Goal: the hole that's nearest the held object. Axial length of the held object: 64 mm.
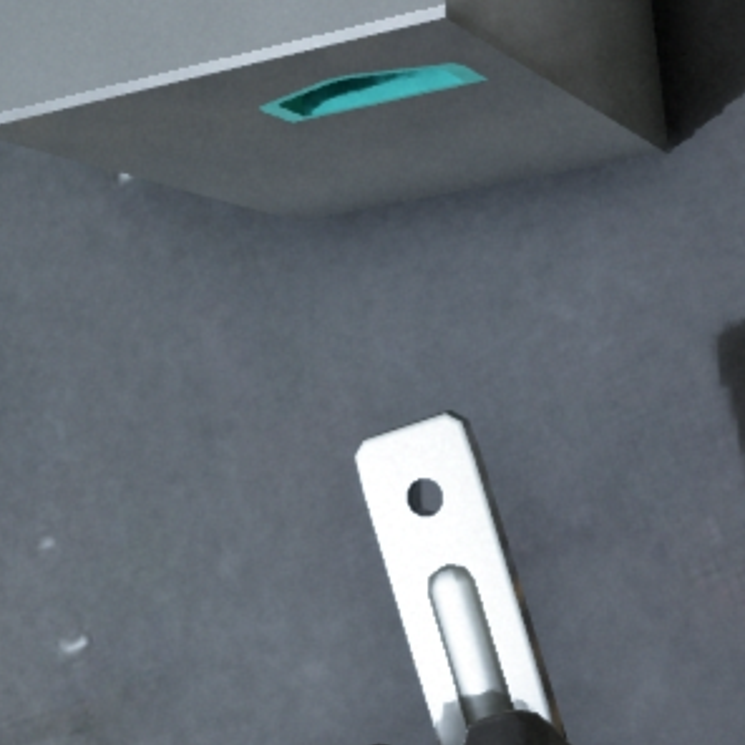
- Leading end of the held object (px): (406, 424)
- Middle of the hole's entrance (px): (362, 90)
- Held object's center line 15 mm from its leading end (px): (485, 688)
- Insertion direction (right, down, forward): [-0.09, -0.99, 0.14]
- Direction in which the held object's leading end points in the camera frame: [-0.29, -0.95, 0.16]
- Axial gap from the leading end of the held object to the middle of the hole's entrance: 19.9 mm
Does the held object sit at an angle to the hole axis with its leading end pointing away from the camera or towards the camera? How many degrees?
Away, 1 deg
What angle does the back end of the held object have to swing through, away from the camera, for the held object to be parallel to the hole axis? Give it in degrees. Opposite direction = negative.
+1
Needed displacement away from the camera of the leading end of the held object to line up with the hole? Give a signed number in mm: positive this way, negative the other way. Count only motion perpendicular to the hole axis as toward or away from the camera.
+1.8
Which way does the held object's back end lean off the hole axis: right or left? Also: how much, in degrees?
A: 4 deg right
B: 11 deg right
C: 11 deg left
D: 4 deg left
B
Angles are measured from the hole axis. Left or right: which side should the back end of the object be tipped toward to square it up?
Left
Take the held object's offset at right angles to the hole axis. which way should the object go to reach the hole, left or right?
left
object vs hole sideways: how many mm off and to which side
0.7 mm, right
